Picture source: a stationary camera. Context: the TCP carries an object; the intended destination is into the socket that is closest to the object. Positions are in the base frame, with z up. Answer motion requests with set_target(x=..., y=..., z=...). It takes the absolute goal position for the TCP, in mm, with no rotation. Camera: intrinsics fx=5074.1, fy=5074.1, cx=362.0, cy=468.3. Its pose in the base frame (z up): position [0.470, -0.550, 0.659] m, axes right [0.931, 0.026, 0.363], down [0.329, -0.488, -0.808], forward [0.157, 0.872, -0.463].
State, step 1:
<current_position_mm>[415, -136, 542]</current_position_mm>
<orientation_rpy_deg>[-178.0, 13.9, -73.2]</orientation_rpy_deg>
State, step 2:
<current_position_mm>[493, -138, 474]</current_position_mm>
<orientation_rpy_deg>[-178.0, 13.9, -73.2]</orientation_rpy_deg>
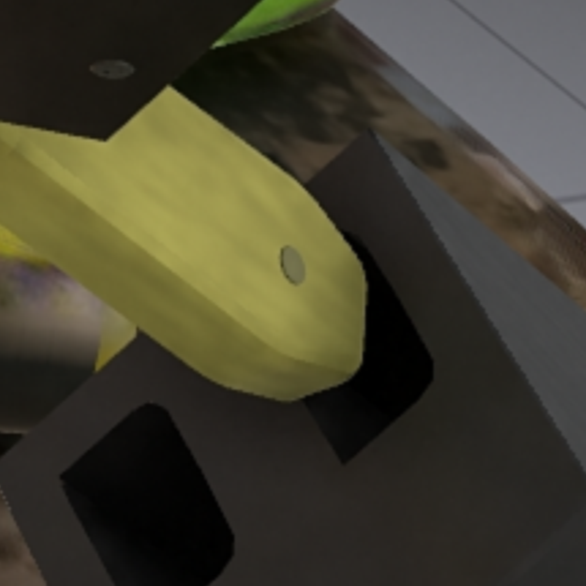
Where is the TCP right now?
[493, -138, 474]
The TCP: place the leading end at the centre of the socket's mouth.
set_target(x=494, y=-137, z=474)
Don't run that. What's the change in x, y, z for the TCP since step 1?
[78, -2, -68]
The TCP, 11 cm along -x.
set_target(x=383, y=-138, z=474)
